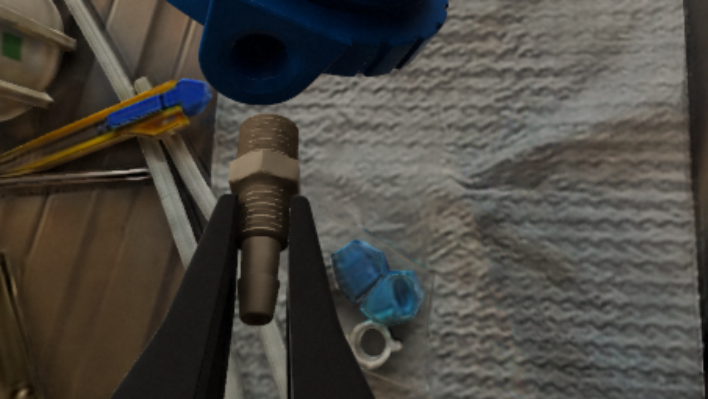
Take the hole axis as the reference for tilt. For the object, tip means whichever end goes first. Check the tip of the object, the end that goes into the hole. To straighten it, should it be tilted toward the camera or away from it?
Away from it
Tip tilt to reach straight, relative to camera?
8° away from the camera.
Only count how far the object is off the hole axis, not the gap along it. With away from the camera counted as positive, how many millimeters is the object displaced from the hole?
7.9 mm
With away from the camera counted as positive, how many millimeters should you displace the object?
-7.9 mm
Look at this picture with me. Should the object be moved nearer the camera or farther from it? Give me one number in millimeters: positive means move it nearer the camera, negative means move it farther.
+7.9 mm
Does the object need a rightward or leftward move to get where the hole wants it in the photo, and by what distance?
Leftward, 3.3 mm
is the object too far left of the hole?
no
